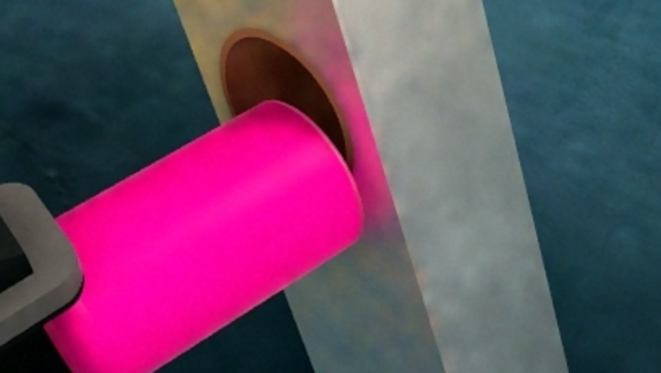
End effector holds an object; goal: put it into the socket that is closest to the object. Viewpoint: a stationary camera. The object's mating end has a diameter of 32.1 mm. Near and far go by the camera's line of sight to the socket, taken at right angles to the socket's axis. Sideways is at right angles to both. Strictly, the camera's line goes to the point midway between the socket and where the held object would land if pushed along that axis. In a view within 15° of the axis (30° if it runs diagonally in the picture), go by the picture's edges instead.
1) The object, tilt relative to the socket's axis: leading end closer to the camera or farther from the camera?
closer

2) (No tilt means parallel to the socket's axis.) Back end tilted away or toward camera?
away

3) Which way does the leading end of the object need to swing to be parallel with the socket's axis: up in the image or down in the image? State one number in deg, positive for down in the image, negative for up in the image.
-2

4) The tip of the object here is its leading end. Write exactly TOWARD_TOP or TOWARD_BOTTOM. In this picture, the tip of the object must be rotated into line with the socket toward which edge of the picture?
TOWARD_TOP

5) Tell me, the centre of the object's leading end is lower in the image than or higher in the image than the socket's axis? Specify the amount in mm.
lower, 11.6 mm

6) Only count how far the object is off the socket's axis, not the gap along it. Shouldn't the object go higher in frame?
Yes
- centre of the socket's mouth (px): (281, 115)
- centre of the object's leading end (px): (305, 173)
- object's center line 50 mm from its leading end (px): (75, 323)
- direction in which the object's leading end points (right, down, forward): [0.79, -0.45, 0.41]
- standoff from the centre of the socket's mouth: 1.8 mm
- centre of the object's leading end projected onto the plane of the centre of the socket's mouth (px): (311, 168)
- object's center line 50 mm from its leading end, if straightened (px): (83, 330)
